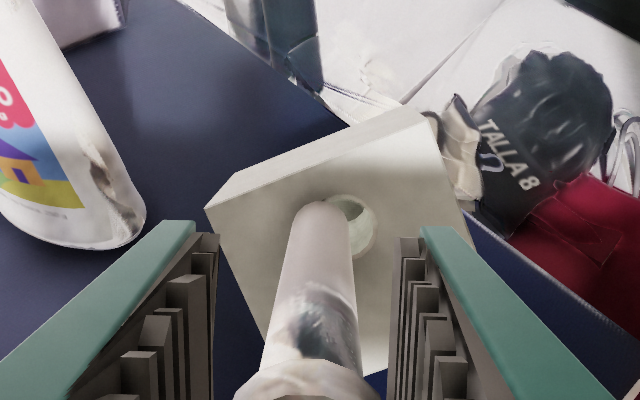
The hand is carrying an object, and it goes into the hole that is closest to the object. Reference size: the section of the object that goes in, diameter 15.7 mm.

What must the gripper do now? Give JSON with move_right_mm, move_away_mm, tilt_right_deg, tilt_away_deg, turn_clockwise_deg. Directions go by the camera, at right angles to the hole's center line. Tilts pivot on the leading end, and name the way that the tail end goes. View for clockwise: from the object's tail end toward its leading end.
{"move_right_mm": 6.3, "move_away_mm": 0.1, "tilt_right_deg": -1, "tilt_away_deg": 0, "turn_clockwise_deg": 0}
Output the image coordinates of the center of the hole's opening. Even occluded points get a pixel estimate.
(342, 228)
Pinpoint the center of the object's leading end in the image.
(320, 228)
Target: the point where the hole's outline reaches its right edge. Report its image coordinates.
(373, 229)
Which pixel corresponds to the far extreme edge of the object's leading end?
(319, 255)
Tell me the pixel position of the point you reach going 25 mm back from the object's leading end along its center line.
(318, 256)
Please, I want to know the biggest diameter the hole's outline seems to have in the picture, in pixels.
61
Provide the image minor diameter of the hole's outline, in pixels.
58
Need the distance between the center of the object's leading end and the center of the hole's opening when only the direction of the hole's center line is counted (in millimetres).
1.4
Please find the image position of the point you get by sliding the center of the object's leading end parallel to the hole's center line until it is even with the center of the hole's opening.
(320, 227)
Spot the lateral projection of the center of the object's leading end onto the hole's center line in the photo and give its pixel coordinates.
(342, 229)
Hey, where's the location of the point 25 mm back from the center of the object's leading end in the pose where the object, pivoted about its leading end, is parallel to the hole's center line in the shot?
(317, 256)
